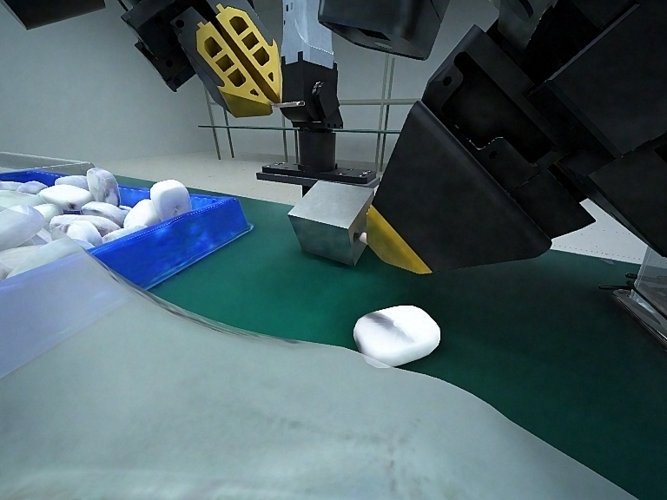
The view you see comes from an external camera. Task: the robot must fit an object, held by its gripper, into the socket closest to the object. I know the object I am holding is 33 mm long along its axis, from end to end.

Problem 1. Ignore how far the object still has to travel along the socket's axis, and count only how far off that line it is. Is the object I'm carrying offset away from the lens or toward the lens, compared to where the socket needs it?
It's offset toward the lens.

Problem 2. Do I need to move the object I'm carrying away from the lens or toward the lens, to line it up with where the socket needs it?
I need to move it away from the lens.
